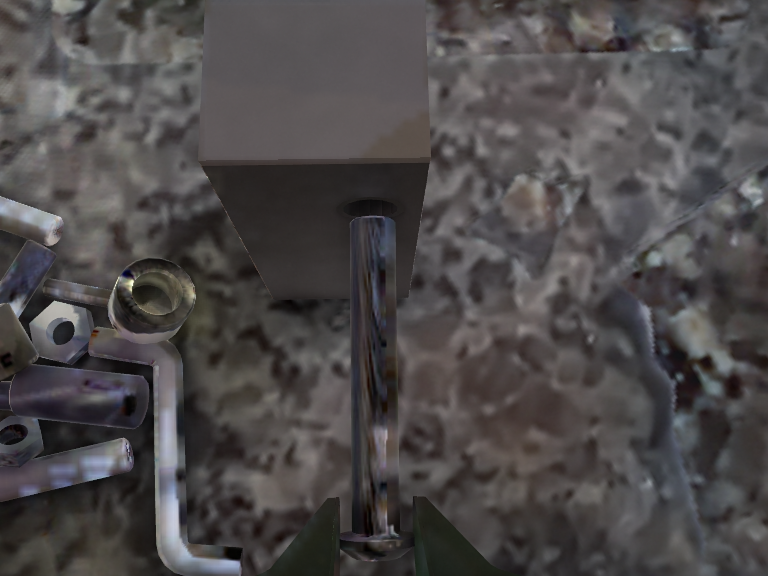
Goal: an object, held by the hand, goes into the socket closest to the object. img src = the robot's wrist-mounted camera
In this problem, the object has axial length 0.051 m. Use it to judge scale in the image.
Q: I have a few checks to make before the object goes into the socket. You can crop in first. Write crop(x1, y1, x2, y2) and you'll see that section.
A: crop(220, 120, 510, 410)
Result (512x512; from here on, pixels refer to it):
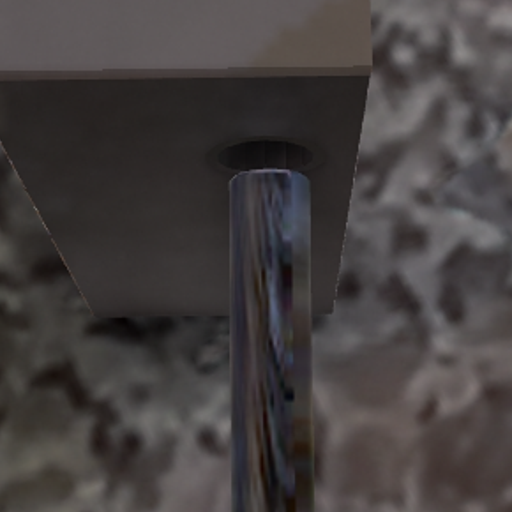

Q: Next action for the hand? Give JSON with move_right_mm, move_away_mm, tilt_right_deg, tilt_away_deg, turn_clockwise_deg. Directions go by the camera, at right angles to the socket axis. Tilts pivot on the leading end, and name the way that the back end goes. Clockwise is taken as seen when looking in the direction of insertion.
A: {"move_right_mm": -0.3, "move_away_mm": -2.3, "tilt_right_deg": 0, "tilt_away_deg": -6, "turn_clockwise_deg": 0}

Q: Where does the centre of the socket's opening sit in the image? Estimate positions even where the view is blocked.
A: (265, 157)

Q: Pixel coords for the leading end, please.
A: (269, 177)

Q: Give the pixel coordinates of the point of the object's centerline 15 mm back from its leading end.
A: (271, 347)

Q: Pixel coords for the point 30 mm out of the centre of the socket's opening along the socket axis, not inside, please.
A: (270, 507)

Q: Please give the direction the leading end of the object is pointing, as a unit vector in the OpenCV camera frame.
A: [-0.01, -0.99, 0.15]

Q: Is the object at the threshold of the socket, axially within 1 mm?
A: Yes

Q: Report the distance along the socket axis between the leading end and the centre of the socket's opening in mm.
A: 0.9 mm

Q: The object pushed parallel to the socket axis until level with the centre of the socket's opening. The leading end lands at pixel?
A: (269, 167)
